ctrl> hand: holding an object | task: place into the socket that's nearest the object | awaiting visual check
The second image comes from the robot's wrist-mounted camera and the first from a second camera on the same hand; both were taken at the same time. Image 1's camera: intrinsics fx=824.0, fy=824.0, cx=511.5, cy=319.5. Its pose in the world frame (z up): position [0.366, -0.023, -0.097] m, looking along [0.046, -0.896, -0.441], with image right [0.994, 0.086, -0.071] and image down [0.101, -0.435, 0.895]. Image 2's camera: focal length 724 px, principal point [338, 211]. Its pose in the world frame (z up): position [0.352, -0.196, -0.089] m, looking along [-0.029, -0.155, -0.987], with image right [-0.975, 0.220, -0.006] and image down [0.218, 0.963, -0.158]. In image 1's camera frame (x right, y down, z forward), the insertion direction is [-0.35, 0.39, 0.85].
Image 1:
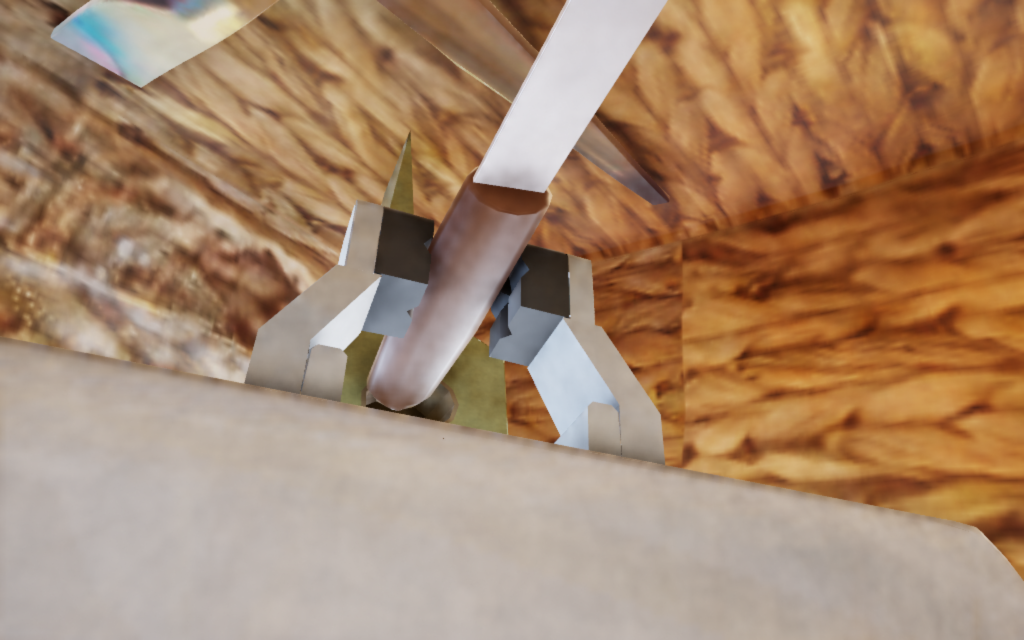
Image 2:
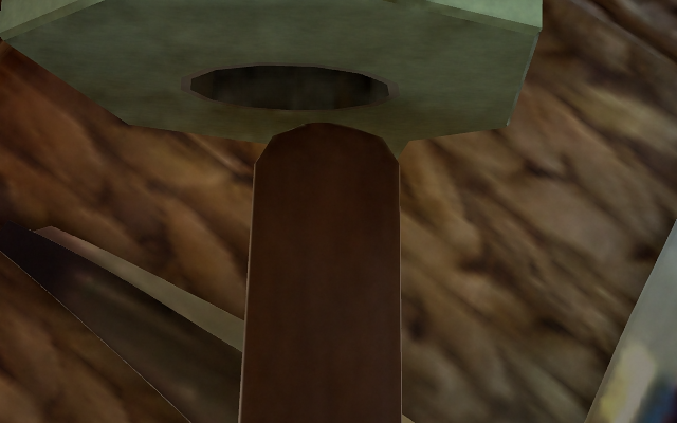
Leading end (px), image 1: [397, 391]
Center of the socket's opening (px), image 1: [411, 401]
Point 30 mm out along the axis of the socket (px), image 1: [443, 360]
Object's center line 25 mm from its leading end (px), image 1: [421, 348]
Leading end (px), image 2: [326, 131]
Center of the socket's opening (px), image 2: [287, 89]
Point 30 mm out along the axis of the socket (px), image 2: [271, 356]
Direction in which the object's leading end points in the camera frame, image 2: [0.03, -1.00, 0.09]
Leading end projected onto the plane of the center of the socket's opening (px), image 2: [328, 92]
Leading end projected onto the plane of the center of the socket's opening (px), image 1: [393, 397]

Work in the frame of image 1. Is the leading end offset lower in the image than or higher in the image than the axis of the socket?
Higher

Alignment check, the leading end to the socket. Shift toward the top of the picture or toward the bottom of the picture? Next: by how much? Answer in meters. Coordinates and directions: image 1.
0.001 m down

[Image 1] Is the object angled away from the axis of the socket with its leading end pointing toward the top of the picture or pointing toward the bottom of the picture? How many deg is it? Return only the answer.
4 deg down

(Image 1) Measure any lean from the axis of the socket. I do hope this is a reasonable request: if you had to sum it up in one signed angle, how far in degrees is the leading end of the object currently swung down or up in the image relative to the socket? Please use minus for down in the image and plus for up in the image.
-4°

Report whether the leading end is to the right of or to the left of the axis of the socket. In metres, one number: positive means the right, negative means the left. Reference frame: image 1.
-0.005

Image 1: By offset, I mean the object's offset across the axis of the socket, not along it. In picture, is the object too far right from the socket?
No

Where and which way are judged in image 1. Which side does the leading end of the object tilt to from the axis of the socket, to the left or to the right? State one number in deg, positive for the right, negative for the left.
1
